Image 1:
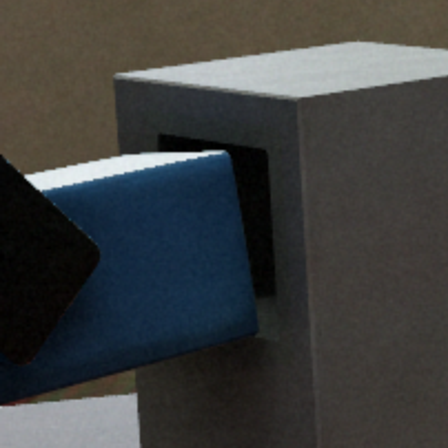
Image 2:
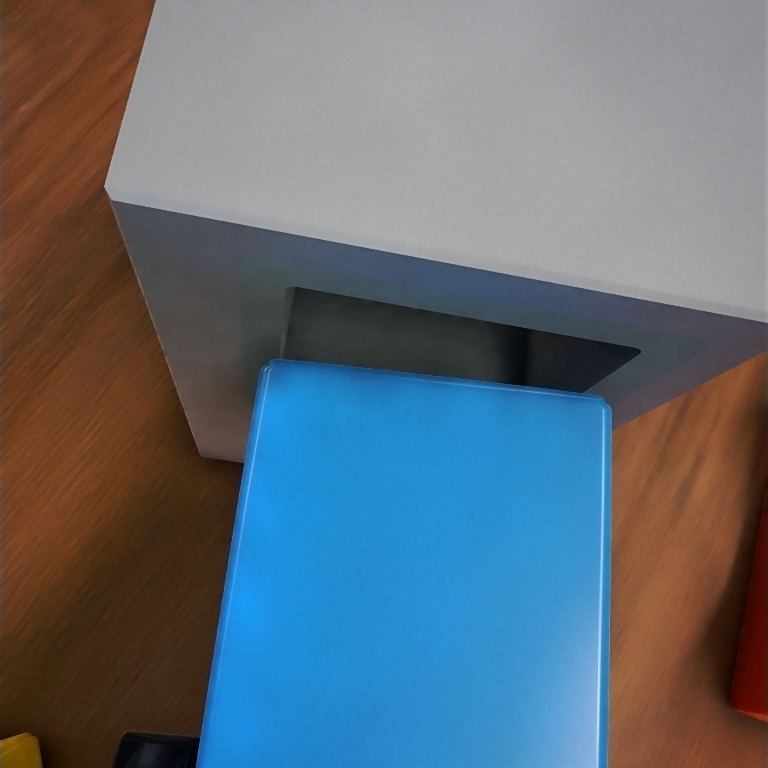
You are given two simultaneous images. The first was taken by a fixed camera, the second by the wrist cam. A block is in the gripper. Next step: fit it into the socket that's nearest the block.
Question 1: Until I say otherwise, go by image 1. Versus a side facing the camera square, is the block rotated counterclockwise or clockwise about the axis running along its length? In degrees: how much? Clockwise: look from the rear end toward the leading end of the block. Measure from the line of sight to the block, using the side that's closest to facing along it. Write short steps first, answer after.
Across its leading end, its midline runs from (180, 151) to (210, 332)
Square to the camera, that would run from (173, 152) to (218, 331)
So it's rolled about 8° clockwise
=> 8° clockwise

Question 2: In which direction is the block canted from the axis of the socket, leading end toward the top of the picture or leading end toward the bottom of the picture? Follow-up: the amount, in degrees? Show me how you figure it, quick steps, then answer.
Leading end at (195, 242)
10 mm back along its center line: (142, 255)
If it were straight, that would be at (141, 252)
The difference has a component of 3.0 px toward the bottom of the picture
At about 6.52 px/mm, that's 3.0 / 6.52 = 0.5 mm
Its rear end leans asin(0.5 / 10) = 3° that way, so its leading end points toward the top of the picture
=> 3° up

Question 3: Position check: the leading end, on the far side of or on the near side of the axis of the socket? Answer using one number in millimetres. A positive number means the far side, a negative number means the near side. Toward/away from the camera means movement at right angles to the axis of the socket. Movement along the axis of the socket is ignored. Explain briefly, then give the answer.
Image 1: leading end at (195, 242), socket at (217, 235)
Image 2: leading end at (421, 415), socket at (429, 376)
Let g be the gap along the axis, d the offset away from image 1's camera, and s the offset downward in image 1
s ≈ 0.4 mm
In image 1 it looks 3.5 mm out along the axis: 0.83 g + 0.56 d = 3.5
In image 2 it looks -0.4 mm across the axis (right is positive): -1.0 d + 0.03 s = -0.4
Solving: g = 3.9 mm, d = 0.4 mm
=> +0.4

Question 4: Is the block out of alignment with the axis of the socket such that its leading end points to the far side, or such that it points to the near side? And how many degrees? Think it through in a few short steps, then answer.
If it were straight, the block would be seen about 57° from end-on
It's seen about 56° from end-on
Its rear end leans 57 - 56 = 1° to the near side, so its leading end points to the far side
=> 1° to the far side

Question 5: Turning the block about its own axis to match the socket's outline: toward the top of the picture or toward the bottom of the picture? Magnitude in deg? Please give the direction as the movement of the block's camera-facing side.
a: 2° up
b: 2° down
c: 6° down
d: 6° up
c

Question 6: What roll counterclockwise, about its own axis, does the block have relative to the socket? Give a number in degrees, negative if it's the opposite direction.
+6
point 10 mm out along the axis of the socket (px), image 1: (163, 245)
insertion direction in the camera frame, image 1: [0.74, -0.16, 0.65]
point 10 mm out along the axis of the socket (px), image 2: (419, 476)
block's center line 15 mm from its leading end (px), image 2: (406, 573)
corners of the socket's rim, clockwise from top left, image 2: (285, 284), (646, 349), (521, 434), (276, 395)
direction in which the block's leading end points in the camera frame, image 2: [0.10, -0.96, 0.28]
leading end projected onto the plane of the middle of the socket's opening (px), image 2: (425, 377)
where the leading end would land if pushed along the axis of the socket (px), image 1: (216, 238)

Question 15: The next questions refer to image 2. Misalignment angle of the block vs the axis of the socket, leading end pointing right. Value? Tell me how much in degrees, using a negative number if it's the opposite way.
-1

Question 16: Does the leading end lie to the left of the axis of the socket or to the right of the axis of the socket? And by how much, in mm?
0.4 mm left

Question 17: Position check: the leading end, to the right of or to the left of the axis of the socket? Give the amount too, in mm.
0.4 mm left
